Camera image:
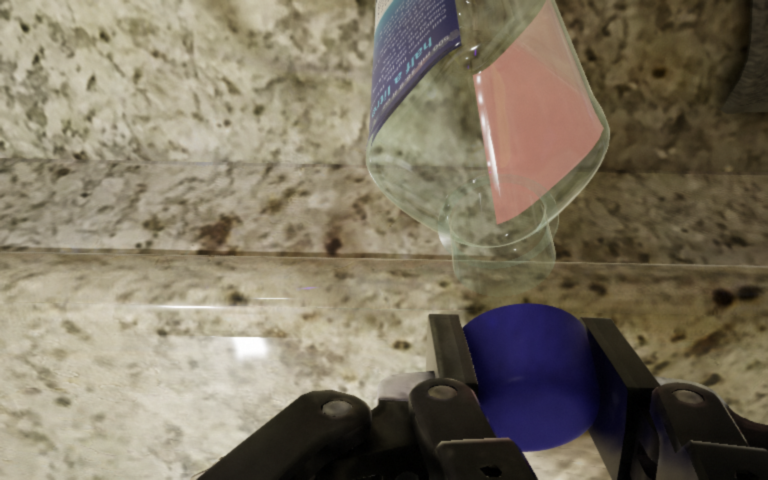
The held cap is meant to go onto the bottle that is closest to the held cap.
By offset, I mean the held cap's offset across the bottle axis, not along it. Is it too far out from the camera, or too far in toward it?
Too far out from the camera, 8 mm.
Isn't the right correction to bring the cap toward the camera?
Yes
